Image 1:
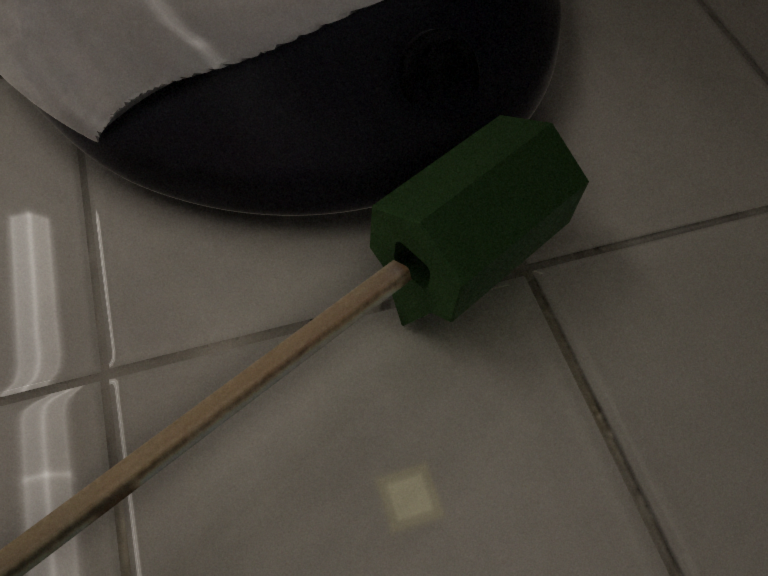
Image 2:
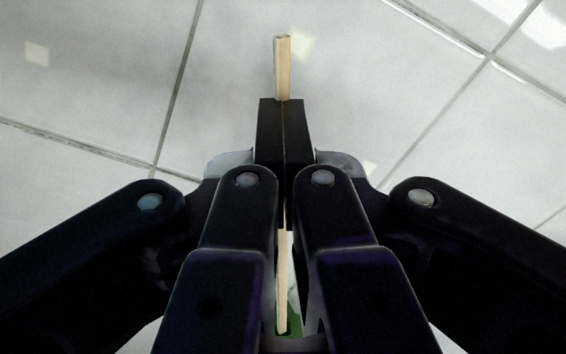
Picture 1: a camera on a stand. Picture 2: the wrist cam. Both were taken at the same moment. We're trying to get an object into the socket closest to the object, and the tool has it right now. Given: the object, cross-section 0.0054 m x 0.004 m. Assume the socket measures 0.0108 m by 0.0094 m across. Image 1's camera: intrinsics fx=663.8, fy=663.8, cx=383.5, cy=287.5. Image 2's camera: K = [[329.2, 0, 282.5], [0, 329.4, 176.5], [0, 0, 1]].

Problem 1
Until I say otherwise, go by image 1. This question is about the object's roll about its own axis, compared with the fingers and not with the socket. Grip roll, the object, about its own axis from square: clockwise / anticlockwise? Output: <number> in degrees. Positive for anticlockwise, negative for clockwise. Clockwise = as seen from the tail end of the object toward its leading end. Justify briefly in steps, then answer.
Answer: Across its leading end, its midline runs from [399, 262] to [403, 277]
Square in the fingers, that would run from [402, 265] to [400, 275]
So it's rolled about 26° anticlockwise
Answer: 26

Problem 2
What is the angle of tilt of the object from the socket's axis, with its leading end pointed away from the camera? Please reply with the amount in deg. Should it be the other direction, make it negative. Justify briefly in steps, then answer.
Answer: If it were straight, the object would be seen about 66° from end-on
It's seen about 64° from end-on
Its tail end leans 66 - 64 = 2° nearer to the camera, so its leading end points further from the camera
Answer: 2

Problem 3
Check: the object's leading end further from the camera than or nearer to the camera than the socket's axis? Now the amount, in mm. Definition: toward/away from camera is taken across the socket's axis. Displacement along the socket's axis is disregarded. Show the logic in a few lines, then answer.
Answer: Image 1: leading end at [401, 270], socket at [411, 265]
Image 2: leading end at [281, 330], socket at [282, 328]
Let g be the gap along the axis, d the offset away from image 1's camera, and s the offset downward in image 1
s ≈ -0.5 mm
In image 1 it looks 2.2 mm out along the axis: 0.9 g + 0.43 d = 2.2
In image 2 it looks -1.0 mm out along the axis: 0.44 g + 0.85 d + 0.31 s = -1.0
Solving: g = 3.9 mm, d = -3.0 mm
Answer: Nearer, 3.0 mm

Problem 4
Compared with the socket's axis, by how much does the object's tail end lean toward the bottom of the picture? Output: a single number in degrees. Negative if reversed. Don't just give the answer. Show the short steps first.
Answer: Leading end at [401, 270]
50 mm back along its center line: [205, 417]
If it were straight, that would be at [207, 421]
The difference has a component of 4.1 px toward the top of the picture
At about 5.45 px/mm, that's 4.1 / 5.45 = 0.8 mm
Its tail end leans asin(0.8 / 50) = 1° that way, so its leading end points toward the bottom of the picture
Answer: -1

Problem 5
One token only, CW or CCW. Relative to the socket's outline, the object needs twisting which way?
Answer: CW

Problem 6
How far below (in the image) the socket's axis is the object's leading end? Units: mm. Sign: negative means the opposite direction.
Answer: -0.5
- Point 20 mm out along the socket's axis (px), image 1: [343, 318]
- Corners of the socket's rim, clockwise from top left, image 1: [396, 237], [431, 269], [426, 292], [393, 261]
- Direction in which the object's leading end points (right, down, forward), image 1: [0.73, -0.55, 0.41]
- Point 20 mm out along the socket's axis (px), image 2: [282, 312]
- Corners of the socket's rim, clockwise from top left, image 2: [274, 321], [290, 321], [291, 335], [274, 336]
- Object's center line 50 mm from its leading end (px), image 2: [281, 288]
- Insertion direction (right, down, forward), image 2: [0.00, 0.77, 0.63]
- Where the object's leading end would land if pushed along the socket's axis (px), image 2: [281, 333]
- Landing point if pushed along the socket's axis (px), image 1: [415, 260]
